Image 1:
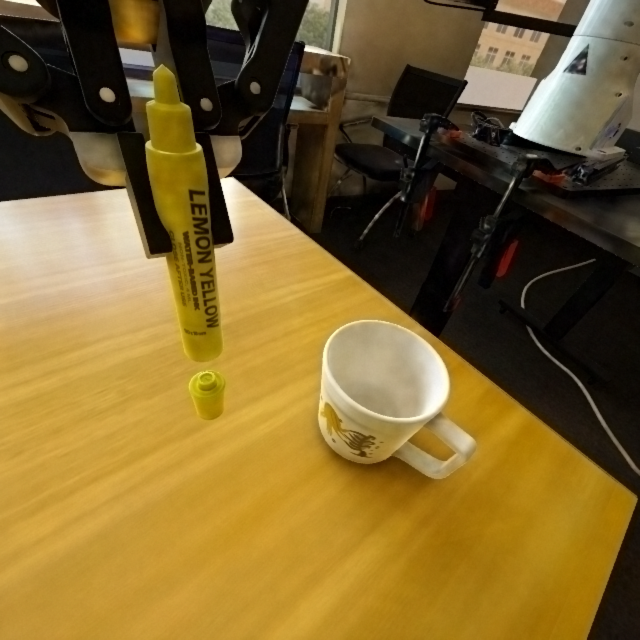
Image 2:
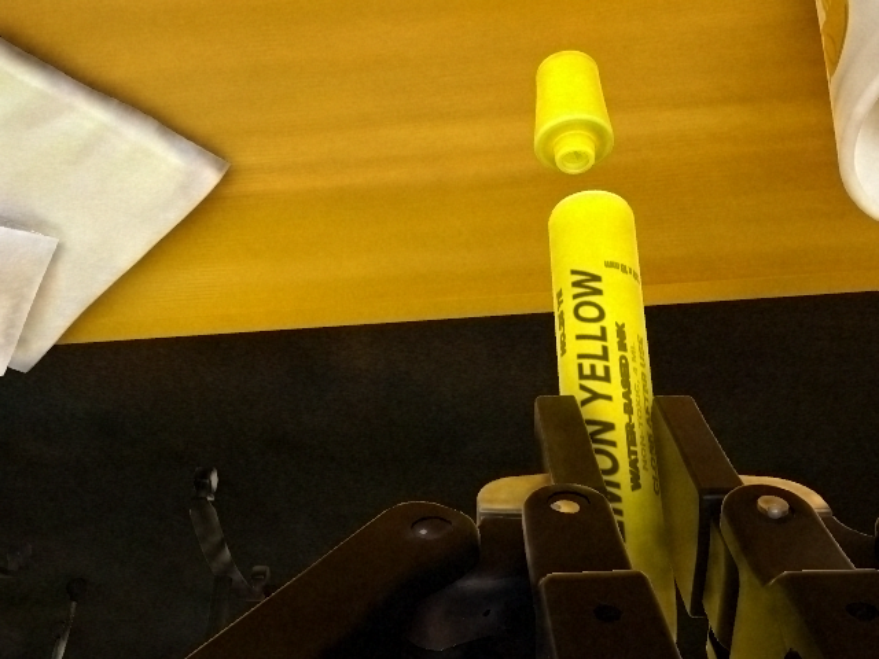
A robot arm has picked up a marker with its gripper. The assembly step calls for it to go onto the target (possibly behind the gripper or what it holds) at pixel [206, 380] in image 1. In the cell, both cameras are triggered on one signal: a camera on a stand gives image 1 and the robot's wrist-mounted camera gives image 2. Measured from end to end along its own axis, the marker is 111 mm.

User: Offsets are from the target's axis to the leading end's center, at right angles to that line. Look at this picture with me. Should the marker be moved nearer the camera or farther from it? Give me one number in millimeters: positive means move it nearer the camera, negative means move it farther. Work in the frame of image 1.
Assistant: +3.2 mm

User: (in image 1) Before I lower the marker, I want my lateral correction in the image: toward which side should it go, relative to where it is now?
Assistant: The left.
